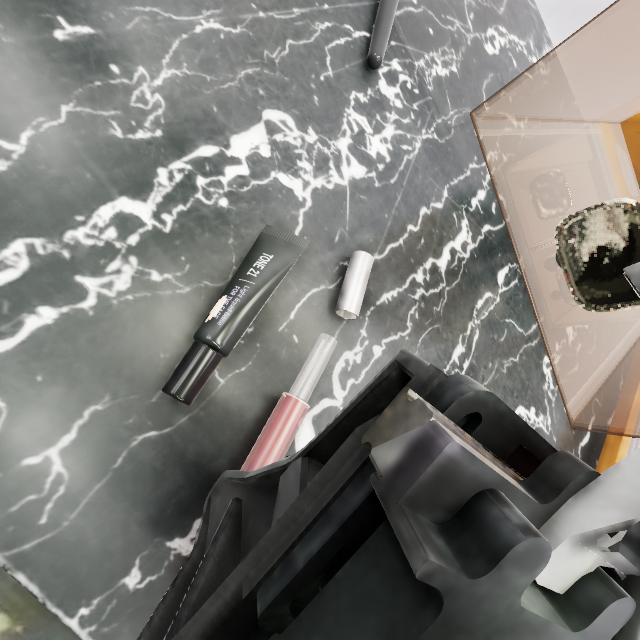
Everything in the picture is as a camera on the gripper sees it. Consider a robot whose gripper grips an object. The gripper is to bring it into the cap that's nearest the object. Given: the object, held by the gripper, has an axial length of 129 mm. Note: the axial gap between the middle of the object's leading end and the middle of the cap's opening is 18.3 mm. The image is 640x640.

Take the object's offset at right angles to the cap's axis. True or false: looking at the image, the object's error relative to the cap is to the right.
False

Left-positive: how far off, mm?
5.5 mm

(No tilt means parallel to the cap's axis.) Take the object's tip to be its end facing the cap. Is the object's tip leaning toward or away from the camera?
It's leaning away from the camera.

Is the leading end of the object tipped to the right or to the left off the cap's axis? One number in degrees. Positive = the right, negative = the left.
11

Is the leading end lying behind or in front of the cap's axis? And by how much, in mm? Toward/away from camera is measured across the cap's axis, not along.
In front, 6.0 mm

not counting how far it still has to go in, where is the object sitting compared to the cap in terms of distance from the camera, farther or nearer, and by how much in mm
nearer, 6.0 mm

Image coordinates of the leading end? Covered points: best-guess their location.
[328, 338]

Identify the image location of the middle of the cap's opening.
[346, 314]

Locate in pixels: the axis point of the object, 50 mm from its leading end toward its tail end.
[283, 424]

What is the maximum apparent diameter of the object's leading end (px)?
19 px

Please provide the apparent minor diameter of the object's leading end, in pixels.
7 px

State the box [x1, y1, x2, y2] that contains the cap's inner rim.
[336, 310, 356, 319]

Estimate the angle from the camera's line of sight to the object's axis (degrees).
69°

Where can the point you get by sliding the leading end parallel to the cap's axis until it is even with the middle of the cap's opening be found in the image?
[337, 308]
